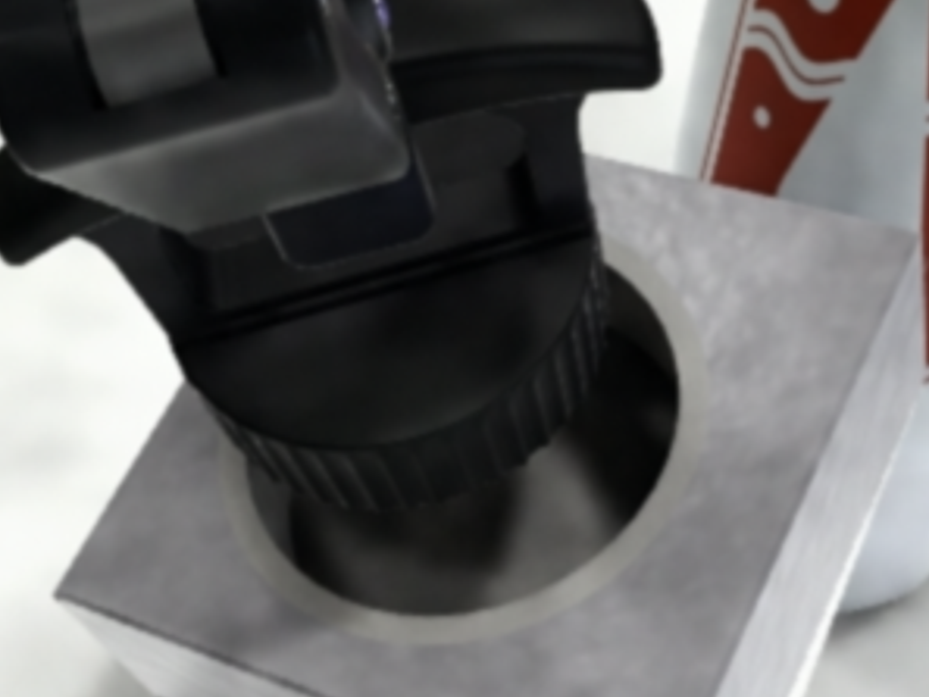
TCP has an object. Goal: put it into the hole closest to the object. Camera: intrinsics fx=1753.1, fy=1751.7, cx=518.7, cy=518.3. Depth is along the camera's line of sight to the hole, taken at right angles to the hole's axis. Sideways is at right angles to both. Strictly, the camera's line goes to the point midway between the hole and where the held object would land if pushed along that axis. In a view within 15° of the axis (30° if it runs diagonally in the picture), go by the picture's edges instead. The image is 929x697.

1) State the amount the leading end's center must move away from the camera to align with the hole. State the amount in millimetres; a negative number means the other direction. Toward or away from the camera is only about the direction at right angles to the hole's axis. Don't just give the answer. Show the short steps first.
Leading end at x=404, y=327, hole at x=457, y=413
Gap along the axis ≈ 3.9 mm
Pushed straight in, it lands at x=410, y=340
Its miss has a component of 86.2 px away from the camera
Scale that way ≈ 4.93 px/mm
Offset = 86.2 / 4.93 = 17.5 mm
Answer: -17.5
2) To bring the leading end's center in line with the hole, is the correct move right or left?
Right
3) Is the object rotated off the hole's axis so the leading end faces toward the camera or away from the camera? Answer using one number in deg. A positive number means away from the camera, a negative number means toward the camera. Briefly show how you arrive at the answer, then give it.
If it were straight, the object would be seen about 38° from end-on
It's seen about 34° from end-on
Its back end leans 38 - 34 = 4° toward the camera, so its leading end points away from the camera
Answer: 4
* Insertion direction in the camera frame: [0.21, 0.47, 0.86]
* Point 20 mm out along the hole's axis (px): x=425, y=345
